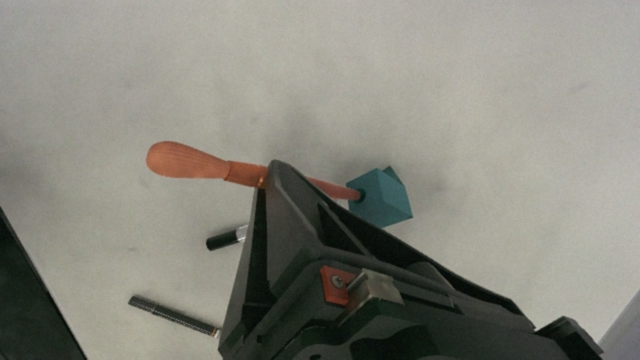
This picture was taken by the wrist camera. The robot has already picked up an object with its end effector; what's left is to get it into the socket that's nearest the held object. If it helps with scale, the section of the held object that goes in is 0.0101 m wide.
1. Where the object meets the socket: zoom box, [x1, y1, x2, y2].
[300, 140, 400, 240]
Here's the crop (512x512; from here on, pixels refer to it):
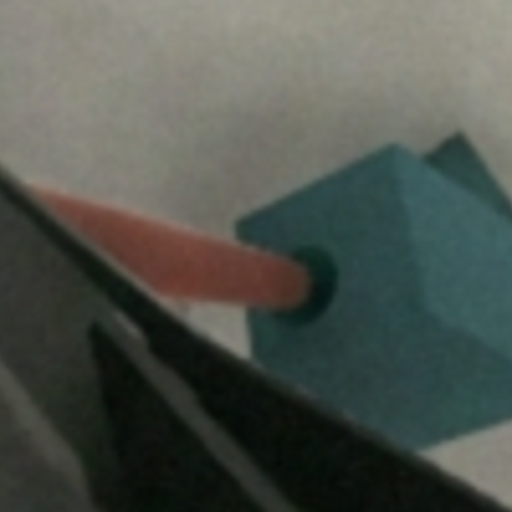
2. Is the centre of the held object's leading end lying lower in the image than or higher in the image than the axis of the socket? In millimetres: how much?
0 mm
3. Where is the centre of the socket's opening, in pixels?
(301, 286)
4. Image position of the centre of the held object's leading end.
(296, 286)
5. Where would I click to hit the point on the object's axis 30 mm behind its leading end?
(134, 254)
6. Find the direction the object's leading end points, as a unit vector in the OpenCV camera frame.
[0.74, 0.17, 0.65]
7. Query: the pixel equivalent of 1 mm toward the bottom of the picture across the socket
7.5
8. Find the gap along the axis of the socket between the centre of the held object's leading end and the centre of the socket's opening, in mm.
1 mm
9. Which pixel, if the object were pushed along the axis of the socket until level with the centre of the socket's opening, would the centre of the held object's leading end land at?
(300, 288)
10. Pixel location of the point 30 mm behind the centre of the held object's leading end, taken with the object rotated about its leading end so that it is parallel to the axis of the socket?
(147, 208)
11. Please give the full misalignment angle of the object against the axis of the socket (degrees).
11°
